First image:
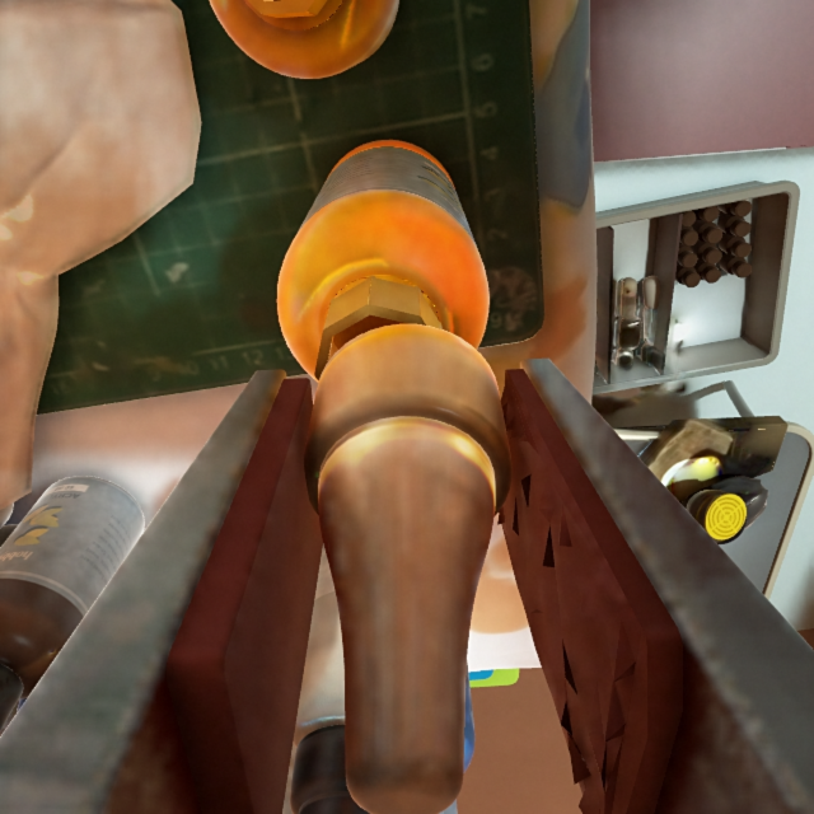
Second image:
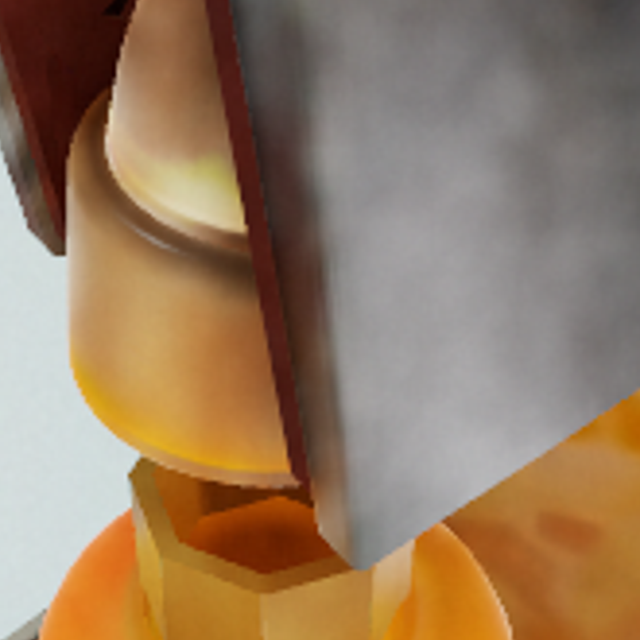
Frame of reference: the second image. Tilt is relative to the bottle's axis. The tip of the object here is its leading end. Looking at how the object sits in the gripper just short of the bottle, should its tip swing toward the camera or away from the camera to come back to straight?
Its tip should swing 2° away from the camera.
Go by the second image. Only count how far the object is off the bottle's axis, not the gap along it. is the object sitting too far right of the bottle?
no
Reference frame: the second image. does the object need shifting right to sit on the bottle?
yes
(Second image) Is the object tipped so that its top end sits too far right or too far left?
right
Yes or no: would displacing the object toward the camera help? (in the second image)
Yes
